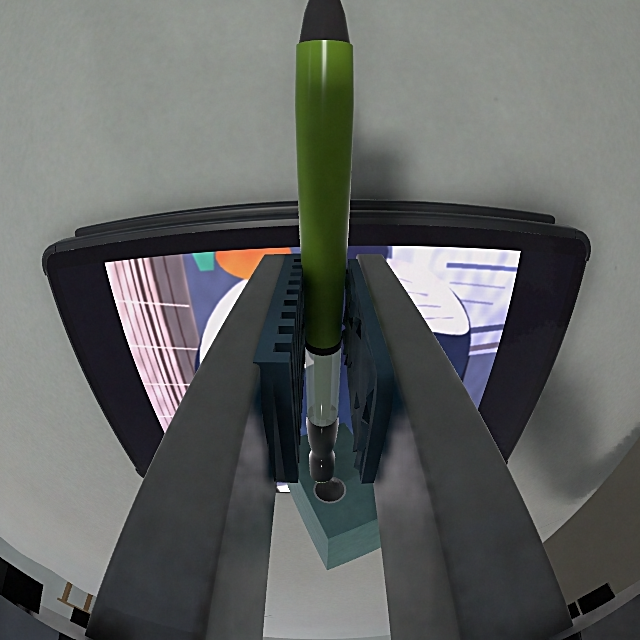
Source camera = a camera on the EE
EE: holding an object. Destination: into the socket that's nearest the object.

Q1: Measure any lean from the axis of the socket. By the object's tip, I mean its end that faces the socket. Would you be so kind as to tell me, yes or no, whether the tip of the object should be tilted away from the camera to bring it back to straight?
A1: No
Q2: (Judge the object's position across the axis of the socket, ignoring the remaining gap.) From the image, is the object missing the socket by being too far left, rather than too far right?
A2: Yes
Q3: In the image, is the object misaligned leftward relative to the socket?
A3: Yes
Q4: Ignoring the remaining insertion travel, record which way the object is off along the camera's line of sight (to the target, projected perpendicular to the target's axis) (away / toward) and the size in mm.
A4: Away, 3 mm
